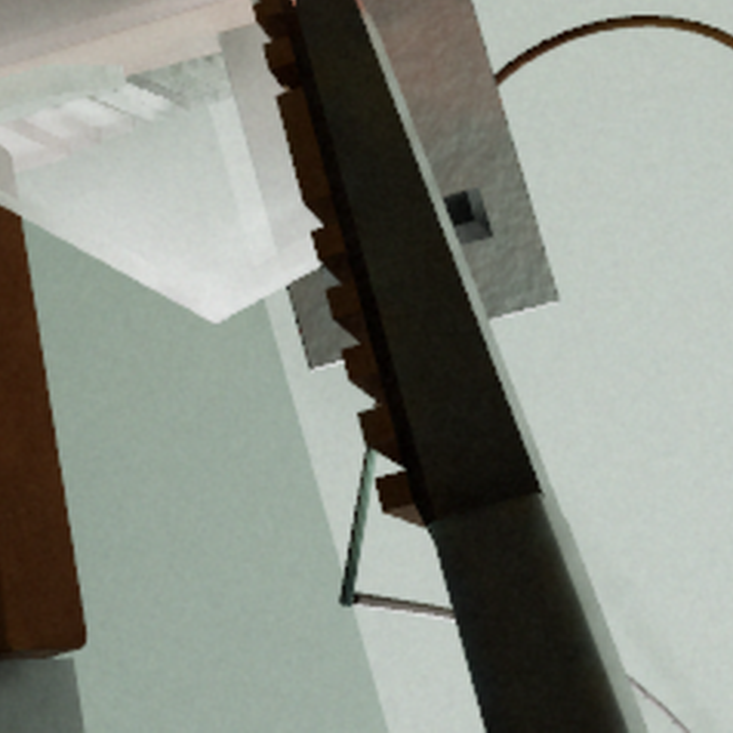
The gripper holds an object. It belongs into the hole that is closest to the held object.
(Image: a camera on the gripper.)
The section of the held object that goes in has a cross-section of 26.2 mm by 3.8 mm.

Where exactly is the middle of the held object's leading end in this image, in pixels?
(306, 255)
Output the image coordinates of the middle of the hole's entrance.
(402, 235)
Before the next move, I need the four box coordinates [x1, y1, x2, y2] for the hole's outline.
[311, 186, 493, 283]
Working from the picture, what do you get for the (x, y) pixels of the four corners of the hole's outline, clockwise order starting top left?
(311, 233), (478, 186), (493, 236), (325, 283)
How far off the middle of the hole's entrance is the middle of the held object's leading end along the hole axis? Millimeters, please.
Can't tell exactly from nearly end-on: about 84 to 112 mm. A side view would help.
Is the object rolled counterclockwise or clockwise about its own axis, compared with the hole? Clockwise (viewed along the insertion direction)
counterclockwise
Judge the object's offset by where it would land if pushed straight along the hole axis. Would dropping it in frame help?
Yes
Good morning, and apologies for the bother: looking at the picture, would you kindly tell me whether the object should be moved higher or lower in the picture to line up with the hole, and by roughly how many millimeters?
Lower, by 9.1 mm
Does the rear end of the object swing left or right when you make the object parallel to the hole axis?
right
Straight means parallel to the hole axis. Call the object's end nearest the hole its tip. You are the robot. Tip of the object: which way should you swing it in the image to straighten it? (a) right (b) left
b
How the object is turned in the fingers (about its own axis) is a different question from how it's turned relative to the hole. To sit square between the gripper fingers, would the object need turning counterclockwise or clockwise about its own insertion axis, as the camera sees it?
Clockwise
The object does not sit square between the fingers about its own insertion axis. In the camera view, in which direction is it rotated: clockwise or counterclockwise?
Counterclockwise
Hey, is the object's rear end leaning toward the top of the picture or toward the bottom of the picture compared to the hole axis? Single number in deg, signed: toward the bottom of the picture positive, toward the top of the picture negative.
-18
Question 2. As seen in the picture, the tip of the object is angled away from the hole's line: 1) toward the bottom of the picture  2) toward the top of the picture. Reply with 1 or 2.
1
